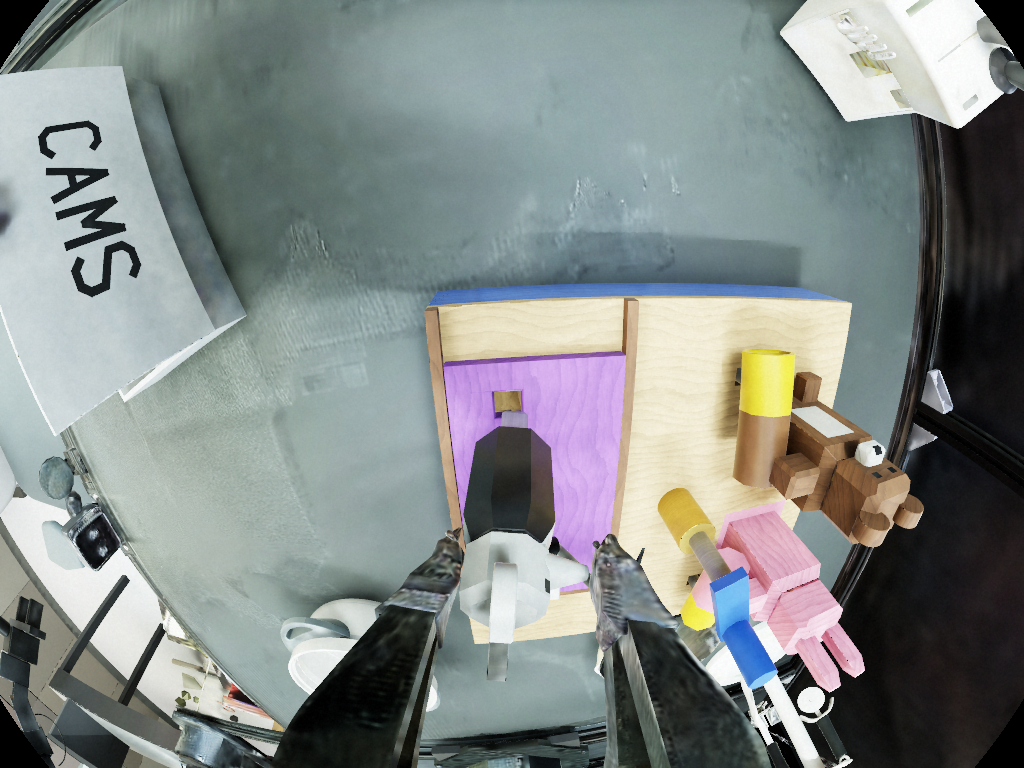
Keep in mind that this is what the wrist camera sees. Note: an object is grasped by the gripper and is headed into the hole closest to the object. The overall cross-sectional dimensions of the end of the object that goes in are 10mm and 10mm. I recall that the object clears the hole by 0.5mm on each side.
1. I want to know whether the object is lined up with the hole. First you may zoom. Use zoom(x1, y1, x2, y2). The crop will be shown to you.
zoom(460, 370, 570, 480)
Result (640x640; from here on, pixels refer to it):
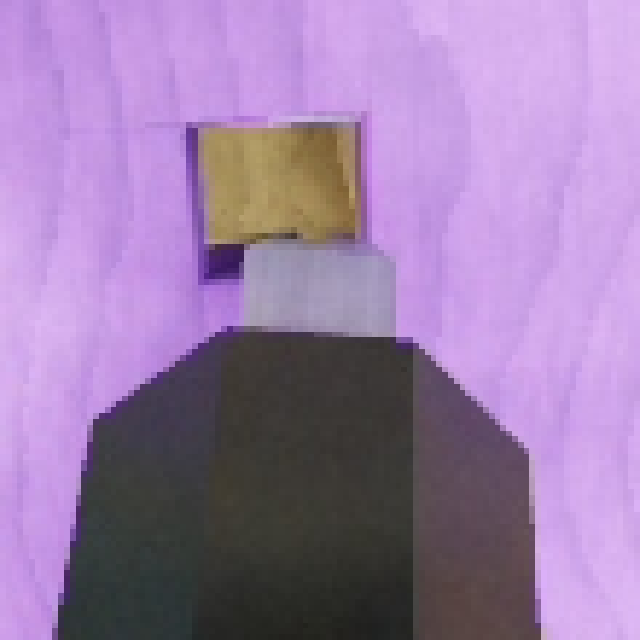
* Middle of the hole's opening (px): [281, 202]
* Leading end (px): [317, 279]
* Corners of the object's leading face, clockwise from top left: [261, 226], [381, 234], [371, 332], [255, 323]
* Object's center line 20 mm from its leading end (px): [307, 462]
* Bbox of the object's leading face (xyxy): [255, 226, 381, 332]
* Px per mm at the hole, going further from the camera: 13.2
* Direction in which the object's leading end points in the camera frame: [0.04, -0.50, 0.87]
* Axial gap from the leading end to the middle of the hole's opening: 3.6 mm
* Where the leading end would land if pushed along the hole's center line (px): [313, 257]
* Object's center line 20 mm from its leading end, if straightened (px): [345, 422]
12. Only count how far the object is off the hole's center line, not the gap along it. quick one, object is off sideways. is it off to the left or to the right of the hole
to the right
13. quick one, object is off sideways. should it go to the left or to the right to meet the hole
to the left
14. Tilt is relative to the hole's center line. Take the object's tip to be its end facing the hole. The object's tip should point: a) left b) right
a
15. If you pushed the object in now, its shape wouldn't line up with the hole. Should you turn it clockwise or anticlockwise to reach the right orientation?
Turn it anticlockwise.
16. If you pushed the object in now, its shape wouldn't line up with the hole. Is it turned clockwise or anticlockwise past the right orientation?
It's turned clockwise past it.
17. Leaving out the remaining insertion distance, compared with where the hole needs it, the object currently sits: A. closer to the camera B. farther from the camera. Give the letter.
B
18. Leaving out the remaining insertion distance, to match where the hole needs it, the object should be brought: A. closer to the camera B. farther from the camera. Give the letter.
A
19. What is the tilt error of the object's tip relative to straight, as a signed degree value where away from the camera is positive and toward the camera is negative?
-7°
